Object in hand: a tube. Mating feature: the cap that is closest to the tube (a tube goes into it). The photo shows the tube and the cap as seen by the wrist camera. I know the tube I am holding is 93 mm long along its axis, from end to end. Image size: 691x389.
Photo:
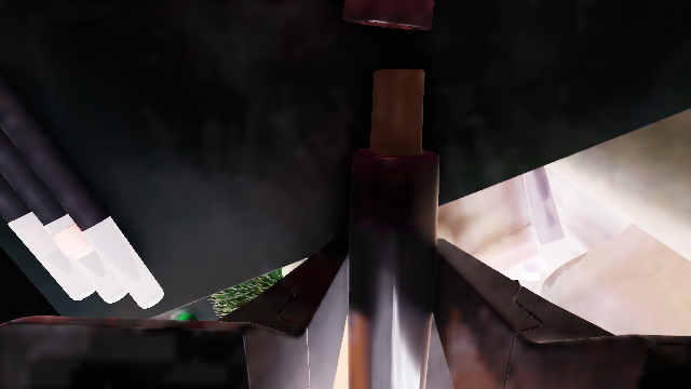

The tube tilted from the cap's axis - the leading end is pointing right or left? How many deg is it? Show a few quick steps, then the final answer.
Leading end at x=399, y=70
50 mm back along its center line: x=391, y=265
If it were straight, that would be at x=369, y=256
The difference has a component of 21.9 px right
At about 3.66 px/mm, that's 21.9 / 3.66 = 6.0 mm
Its tail end leans asin(6.0 / 50) = 7° that way, so its leading end points left
=> Left, 7°
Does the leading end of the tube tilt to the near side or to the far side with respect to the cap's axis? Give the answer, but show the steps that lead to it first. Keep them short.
Leading end at x=399, y=70
50 mm back along its center line: x=391, y=265
If it were straight, that would be at x=369, y=256
The difference has a component of 7.6 px to the near side
At about 1.88 px/mm, that's 7.6 / 1.88 = 4.0 mm
Its tail end leans asin(4.0 / 50) = 5° that way, so its leading end points to the far side
=> Far side
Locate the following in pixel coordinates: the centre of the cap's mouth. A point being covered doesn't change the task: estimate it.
x=386, y=25
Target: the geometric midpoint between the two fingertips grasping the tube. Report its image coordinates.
x=383, y=254
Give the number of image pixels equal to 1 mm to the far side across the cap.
0.3
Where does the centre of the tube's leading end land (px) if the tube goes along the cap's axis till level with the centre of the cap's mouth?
x=405, y=28
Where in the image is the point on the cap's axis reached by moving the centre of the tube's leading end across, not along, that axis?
x=380, y=68
